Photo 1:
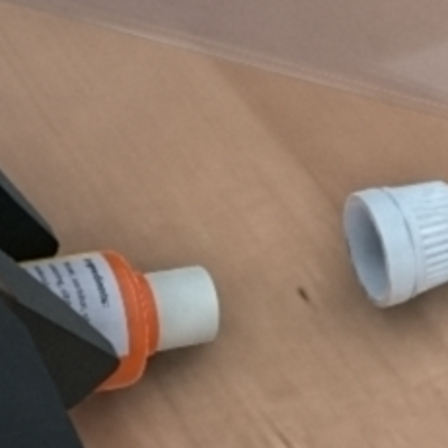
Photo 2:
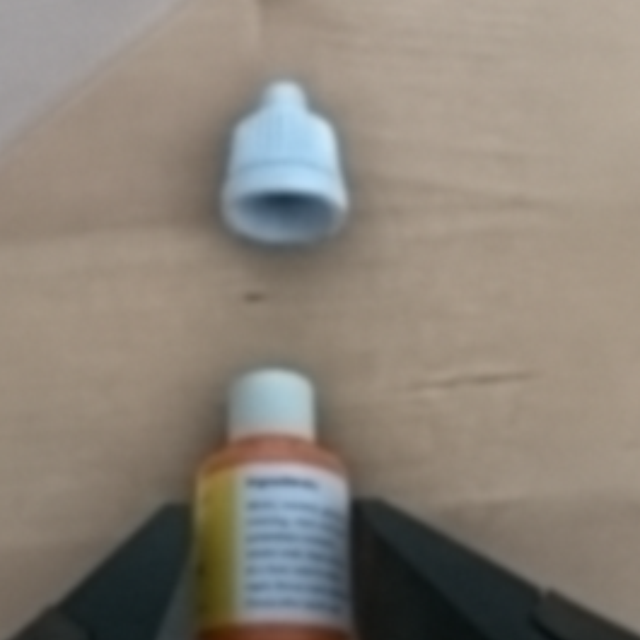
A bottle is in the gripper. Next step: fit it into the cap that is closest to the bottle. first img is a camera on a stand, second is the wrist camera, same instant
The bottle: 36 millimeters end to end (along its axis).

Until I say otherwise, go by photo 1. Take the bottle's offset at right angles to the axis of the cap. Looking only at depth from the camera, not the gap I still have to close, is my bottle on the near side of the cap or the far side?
It's on the far side.

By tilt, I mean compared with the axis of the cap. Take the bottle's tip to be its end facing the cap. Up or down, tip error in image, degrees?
Down 6°

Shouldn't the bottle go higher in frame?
Yes

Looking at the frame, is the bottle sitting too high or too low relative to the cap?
Too low

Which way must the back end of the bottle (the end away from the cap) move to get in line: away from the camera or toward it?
Away from the camera

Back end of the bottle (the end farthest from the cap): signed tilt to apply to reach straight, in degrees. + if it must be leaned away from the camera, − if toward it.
9°
